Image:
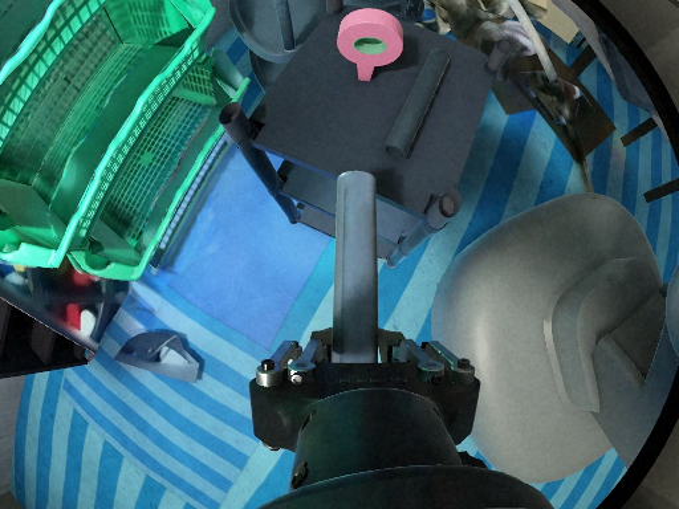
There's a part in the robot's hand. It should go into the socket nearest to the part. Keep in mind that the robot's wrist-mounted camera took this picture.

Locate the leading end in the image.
(356, 179)

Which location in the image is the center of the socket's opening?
(369, 45)

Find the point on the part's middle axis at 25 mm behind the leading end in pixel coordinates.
(356, 202)

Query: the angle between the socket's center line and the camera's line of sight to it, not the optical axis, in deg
44 deg

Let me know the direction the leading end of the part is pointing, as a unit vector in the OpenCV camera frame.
[0.03, -0.91, 0.41]

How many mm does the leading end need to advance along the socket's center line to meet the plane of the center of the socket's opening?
169 mm

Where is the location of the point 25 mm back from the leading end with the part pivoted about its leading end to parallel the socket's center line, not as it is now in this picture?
(353, 205)

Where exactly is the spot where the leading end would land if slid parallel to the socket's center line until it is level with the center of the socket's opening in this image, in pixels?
(370, 44)

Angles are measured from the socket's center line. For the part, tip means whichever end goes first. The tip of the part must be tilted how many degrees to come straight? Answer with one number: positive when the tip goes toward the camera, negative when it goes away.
+16°

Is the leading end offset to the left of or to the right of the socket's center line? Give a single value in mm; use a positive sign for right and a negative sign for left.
0

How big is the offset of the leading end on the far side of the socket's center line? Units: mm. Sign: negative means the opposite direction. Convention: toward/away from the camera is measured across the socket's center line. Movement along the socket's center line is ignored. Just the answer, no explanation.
-3
